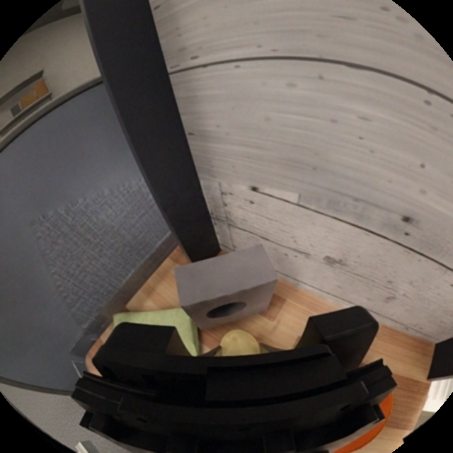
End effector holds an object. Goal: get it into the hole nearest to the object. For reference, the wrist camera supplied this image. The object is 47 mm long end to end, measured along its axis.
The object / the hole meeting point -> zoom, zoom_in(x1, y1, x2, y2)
zoom_in(180, 290, 280, 390)
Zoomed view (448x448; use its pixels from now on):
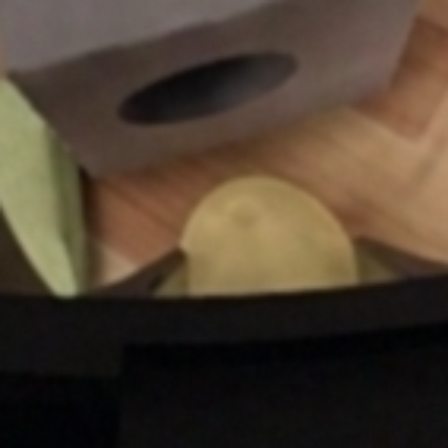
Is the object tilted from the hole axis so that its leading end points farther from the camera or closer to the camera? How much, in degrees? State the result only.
closer, 6.4°
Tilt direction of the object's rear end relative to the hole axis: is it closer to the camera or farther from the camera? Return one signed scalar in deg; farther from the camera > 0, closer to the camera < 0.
+6.4
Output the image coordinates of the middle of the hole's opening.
(208, 92)
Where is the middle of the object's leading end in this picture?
(235, 179)
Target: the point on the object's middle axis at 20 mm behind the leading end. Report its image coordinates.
(268, 279)
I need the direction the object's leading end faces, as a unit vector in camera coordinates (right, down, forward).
[-0.29, -0.77, 0.57]
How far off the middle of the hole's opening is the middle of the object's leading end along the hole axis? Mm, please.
18 mm
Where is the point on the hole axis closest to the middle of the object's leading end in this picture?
(235, 176)
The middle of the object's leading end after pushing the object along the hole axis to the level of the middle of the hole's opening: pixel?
(208, 96)
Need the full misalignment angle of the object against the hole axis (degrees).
6.4°
